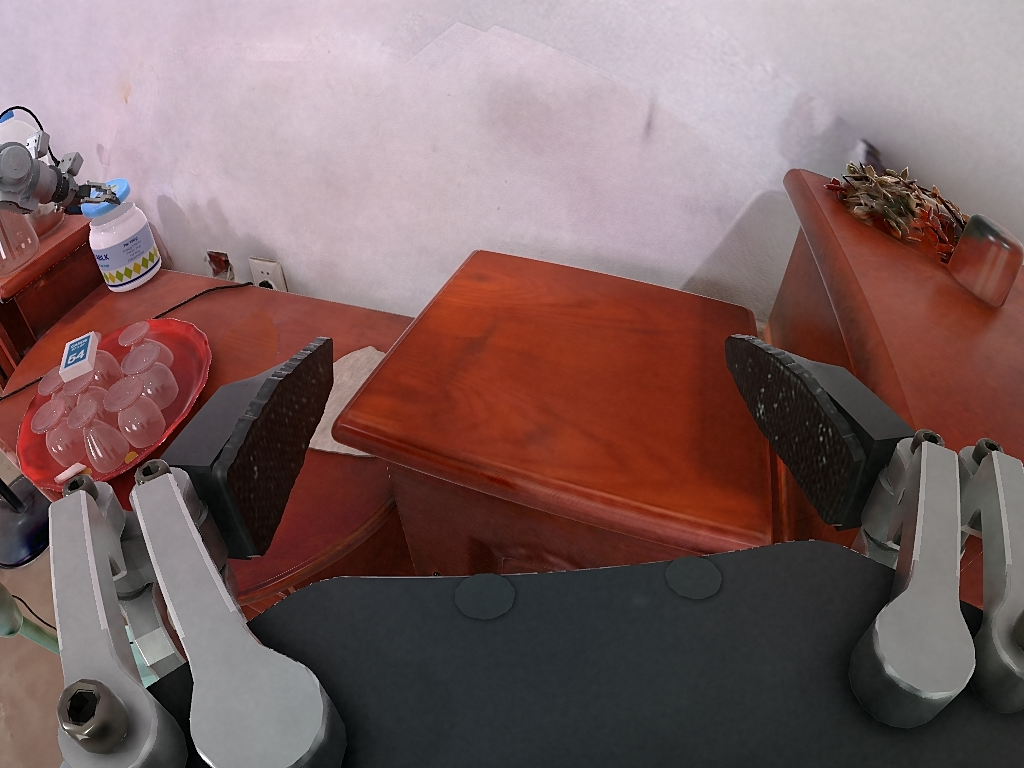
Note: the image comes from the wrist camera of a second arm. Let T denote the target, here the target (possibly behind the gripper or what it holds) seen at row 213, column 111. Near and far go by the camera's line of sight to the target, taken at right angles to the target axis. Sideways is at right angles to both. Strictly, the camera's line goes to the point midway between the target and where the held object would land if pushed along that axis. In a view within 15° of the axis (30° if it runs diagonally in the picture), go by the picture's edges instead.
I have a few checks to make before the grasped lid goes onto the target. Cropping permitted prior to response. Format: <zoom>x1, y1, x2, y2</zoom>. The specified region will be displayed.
<zoom>80, 160, 180, 260</zoom>
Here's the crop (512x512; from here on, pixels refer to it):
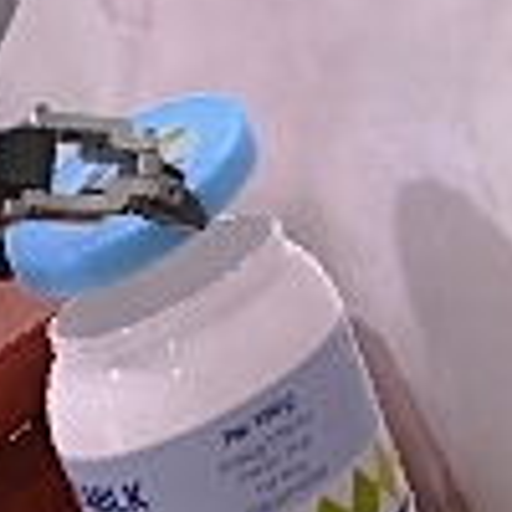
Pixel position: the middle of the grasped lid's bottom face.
(137, 208)
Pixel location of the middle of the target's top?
(162, 275)
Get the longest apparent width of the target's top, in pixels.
257
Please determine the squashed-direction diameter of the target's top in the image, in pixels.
65
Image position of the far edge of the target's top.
(152, 245)
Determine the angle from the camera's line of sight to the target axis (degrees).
75.1
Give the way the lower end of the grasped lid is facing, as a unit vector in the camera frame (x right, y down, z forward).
[-0.08, 0.58, 0.81]
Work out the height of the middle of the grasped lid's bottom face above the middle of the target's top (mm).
32
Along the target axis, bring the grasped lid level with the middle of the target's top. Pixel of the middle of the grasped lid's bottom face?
(161, 275)
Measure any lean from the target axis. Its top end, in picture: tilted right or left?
left
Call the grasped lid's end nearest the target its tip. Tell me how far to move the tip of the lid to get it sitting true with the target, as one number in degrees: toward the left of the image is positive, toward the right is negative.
4.8°
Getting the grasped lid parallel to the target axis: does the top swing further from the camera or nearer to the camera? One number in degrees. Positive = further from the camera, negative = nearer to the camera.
10.0
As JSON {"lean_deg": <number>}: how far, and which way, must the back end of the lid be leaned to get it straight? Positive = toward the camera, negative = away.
{"lean_deg": -10.0}
